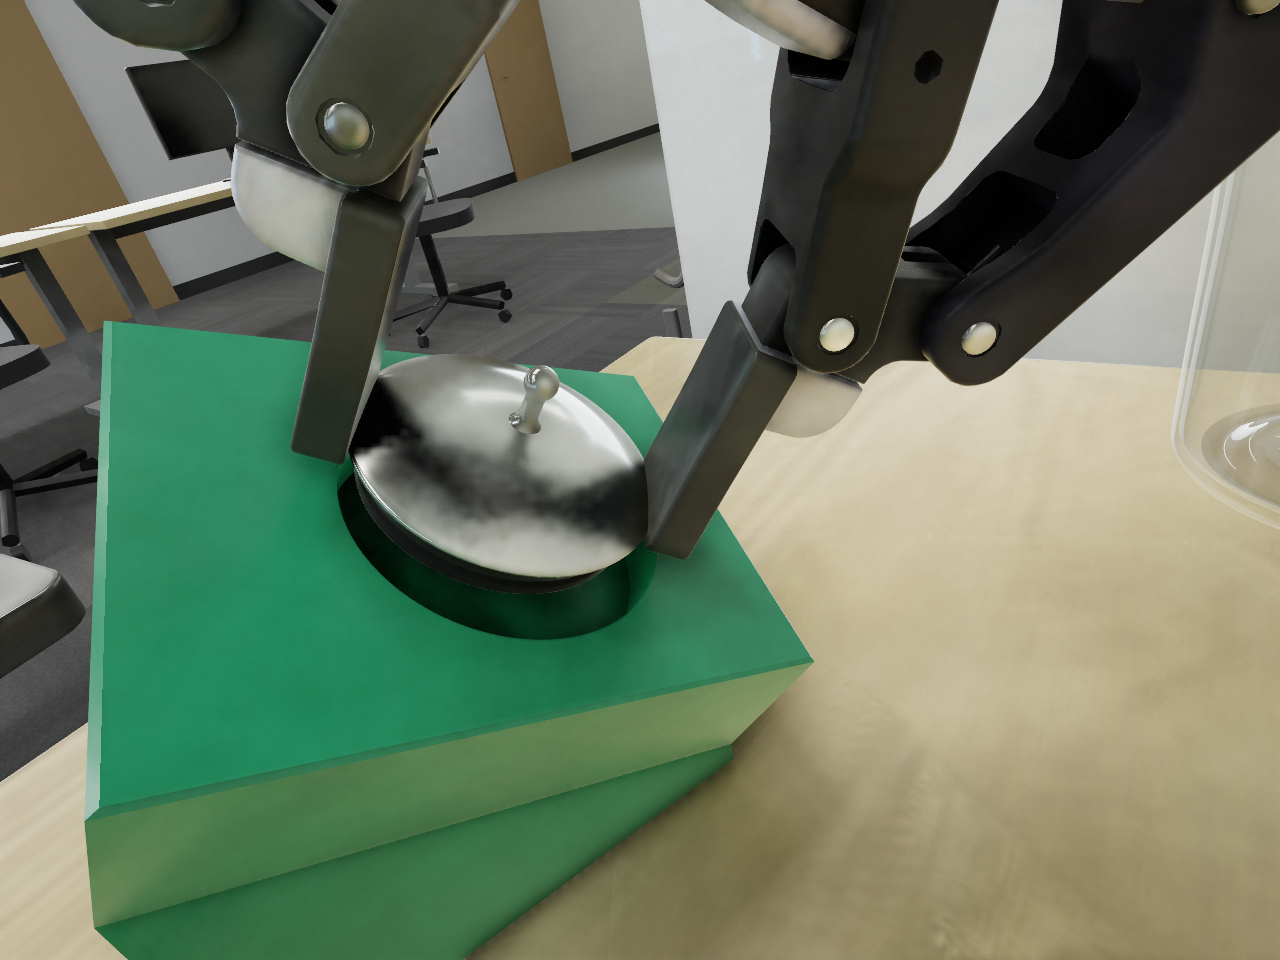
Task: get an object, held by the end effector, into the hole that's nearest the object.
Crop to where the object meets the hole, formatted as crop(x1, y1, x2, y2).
crop(40, 170, 740, 870)
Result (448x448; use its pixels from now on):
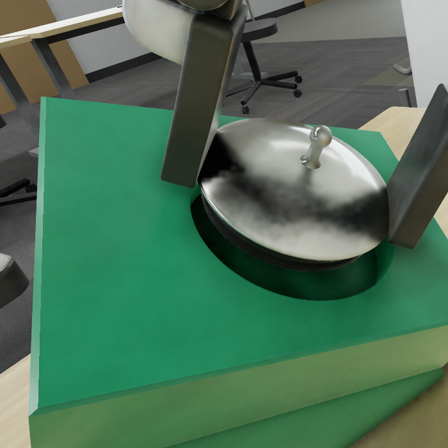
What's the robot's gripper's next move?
Shift the object 3 mm to the right and 2 mm nearer to the camera. Then push it straight in.
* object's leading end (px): (293, 201)
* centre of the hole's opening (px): (301, 212)
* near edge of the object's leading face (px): (265, 263)
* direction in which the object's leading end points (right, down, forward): [-0.41, 0.70, 0.58]
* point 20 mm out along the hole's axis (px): (327, 154)
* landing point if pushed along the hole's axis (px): (293, 203)
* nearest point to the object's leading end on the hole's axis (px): (302, 210)
